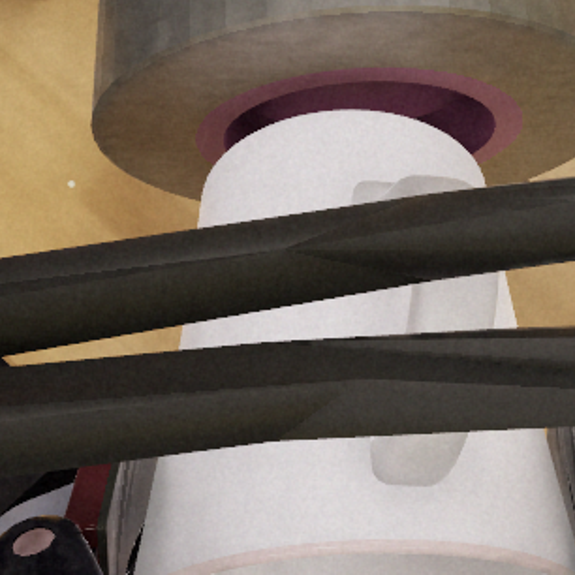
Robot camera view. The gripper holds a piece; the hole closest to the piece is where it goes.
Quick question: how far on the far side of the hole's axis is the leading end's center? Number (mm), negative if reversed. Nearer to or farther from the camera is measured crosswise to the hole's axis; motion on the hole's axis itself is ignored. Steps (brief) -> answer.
Leading end at (344, 205), hole at (359, 139)
Gap along the axis ≈ 19.4 mm
Pushed straight in, it lands at (339, 126)
Its miss has a component of 14.5 px closer to the camera
Scale that way ≈ 1.57 px/mm
Offset = 14.5 / 1.57 = 9.2 mm
Answer: -9.2

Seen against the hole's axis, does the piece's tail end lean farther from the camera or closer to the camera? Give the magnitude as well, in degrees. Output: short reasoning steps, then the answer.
If it were straight, the piece would be seen about 73° from end-on
It's seen about 53° from end-on
Its tail end leans 73 - 53 = 20° closer to the camera, so its leading end points farther from the camera
Answer: closer, 20 degrees

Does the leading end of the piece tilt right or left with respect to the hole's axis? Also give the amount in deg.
0 degrees
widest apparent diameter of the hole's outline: 272 px
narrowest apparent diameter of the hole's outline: 101 px
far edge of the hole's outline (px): (360, 182)
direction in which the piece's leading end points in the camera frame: [-0.04, -0.73, 0.68]
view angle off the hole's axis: 69 degrees
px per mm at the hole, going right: 4.1
